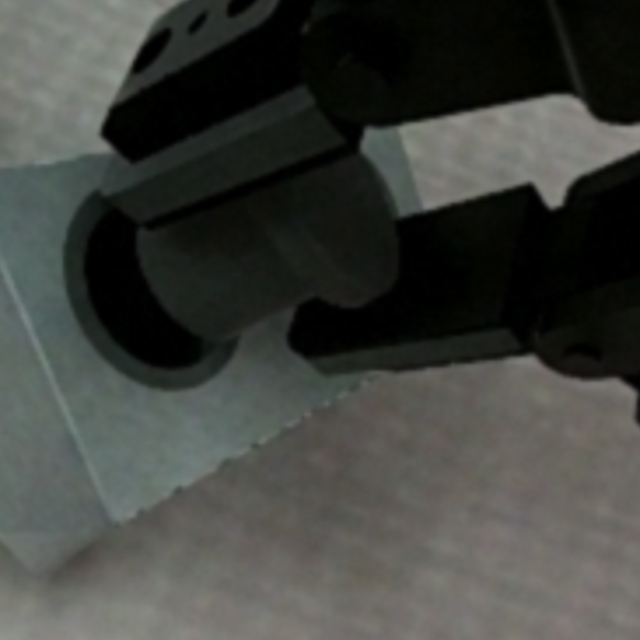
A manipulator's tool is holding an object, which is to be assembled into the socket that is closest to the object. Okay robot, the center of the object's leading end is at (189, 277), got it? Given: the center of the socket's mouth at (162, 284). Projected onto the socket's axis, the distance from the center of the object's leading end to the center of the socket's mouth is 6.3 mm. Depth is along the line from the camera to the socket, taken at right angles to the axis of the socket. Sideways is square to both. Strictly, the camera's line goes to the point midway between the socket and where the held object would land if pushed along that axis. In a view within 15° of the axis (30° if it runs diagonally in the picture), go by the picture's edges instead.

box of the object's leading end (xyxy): [132, 210, 239, 344]
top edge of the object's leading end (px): (151, 211)
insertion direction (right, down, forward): [-0.75, 0.10, 0.65]
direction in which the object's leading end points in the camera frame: [-0.81, 0.35, 0.47]
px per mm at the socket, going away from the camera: 5.2
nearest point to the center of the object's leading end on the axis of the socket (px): (188, 275)
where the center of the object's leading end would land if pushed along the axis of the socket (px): (163, 286)
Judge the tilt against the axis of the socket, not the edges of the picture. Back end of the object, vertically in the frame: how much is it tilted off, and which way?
9°, up
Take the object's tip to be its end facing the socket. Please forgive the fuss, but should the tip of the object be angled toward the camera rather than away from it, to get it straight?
No
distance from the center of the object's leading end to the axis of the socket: 0.3 mm
